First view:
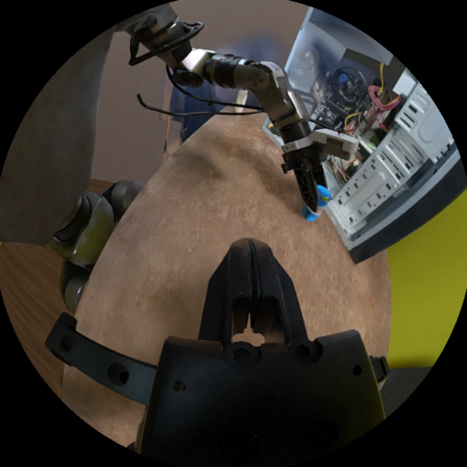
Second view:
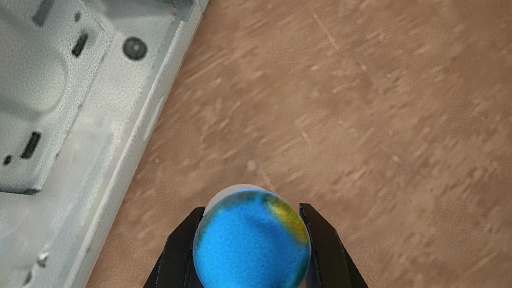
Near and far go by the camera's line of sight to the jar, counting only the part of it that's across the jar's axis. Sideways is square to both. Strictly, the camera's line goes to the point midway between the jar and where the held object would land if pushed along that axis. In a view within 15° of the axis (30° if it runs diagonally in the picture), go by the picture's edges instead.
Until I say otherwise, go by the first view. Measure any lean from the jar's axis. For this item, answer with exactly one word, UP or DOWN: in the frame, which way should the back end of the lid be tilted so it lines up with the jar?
DOWN

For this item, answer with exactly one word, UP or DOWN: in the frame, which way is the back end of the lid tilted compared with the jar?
UP

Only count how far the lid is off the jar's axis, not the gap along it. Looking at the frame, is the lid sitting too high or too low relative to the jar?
Too high

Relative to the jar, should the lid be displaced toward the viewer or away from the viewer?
Away from the viewer

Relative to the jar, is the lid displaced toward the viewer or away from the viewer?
Toward the viewer

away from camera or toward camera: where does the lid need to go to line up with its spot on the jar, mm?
away from camera, 4 mm
